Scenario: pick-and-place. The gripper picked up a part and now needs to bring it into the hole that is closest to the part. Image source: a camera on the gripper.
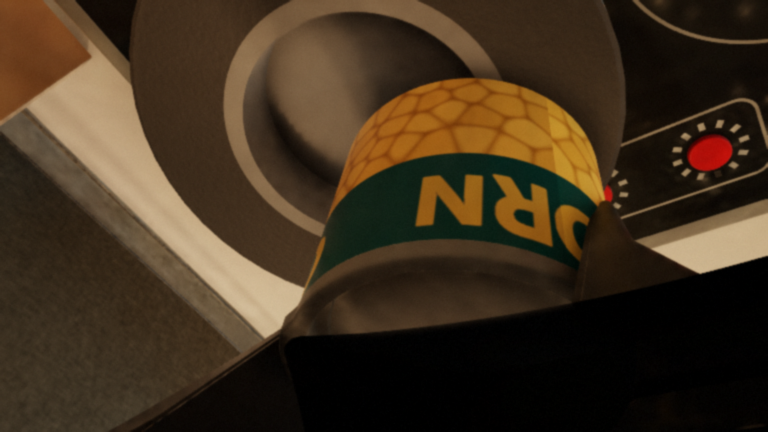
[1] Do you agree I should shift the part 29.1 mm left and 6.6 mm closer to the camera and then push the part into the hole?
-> No. Tilt the part's tail end 3° closer to the camera, pivoting on its leading end. Then make that move, and slide it straight in.
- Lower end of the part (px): (467, 190)
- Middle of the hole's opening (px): (364, 139)
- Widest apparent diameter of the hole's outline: 255 px
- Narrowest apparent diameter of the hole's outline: 217 px
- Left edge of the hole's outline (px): (242, 113)
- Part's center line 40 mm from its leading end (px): (461, 309)
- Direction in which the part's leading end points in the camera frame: [0.14, -0.65, 0.74]
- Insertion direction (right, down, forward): [0.16, -0.62, 0.77]
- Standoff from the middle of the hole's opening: 3.6 mm
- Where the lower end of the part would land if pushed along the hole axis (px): (467, 183)
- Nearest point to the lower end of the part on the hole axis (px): (361, 146)
